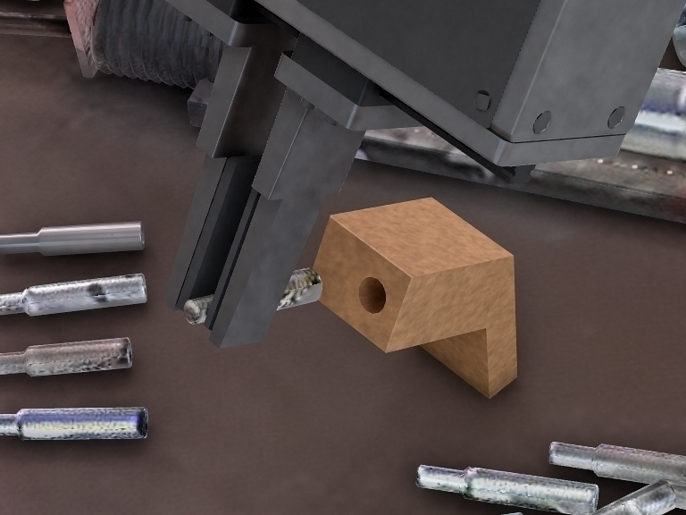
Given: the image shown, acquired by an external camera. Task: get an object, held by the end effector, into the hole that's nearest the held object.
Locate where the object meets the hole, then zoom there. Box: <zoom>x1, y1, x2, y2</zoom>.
<zoom>290, 170, 450, 330</zoom>
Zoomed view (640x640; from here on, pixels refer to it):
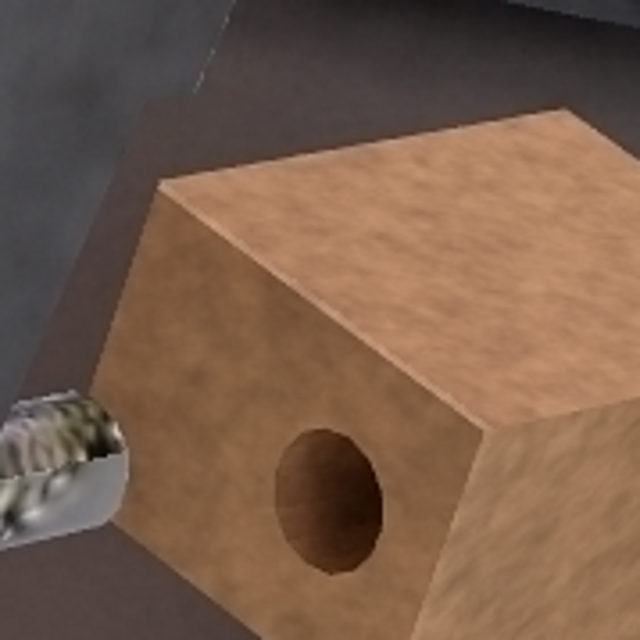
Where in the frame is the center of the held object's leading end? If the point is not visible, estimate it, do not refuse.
(82, 459)
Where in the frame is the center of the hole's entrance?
(328, 501)
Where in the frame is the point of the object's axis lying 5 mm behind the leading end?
(28, 471)
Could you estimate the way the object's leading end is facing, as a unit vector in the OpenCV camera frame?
[0.68, -0.15, 0.71]
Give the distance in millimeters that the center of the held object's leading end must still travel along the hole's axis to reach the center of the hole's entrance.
22 mm
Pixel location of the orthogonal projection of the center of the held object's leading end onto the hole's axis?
(101, 551)
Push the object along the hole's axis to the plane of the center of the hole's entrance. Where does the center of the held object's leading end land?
(310, 411)
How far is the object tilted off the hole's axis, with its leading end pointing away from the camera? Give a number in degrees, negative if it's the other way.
0
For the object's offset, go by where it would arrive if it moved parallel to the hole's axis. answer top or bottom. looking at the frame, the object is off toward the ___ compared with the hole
top
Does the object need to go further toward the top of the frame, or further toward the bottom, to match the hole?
Further toward the bottom
